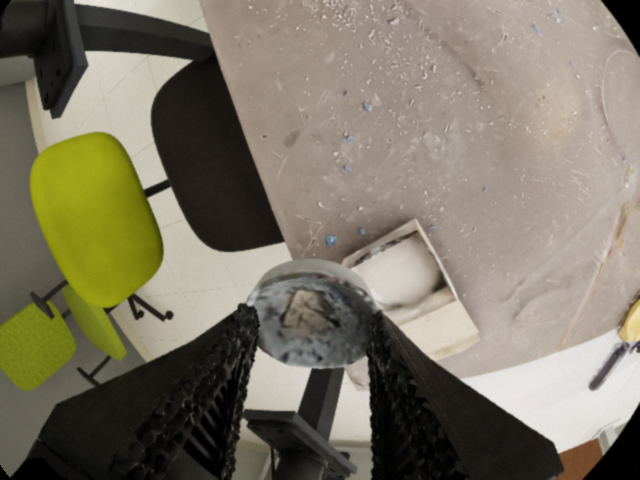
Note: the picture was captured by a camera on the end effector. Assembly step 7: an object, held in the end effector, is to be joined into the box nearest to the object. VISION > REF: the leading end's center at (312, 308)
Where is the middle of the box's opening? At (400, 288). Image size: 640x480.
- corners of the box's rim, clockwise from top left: (339, 274), (418, 232), (456, 301), (385, 332)
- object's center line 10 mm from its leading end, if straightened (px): (306, 324)
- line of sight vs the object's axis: 41 degrees
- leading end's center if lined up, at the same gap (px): (401, 348)

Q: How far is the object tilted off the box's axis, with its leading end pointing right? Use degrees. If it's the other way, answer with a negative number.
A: -11

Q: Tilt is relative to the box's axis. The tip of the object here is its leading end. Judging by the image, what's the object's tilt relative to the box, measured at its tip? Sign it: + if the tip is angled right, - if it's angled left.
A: -11°

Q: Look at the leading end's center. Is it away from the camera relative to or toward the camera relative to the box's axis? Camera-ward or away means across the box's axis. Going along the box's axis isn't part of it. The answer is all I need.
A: toward

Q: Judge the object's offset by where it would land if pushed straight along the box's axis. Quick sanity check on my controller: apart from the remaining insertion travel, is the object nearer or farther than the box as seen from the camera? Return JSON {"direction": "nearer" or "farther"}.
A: {"direction": "nearer"}
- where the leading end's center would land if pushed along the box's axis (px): (333, 255)
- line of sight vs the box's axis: 36 degrees
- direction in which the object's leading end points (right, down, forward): [0.04, -0.44, 0.90]
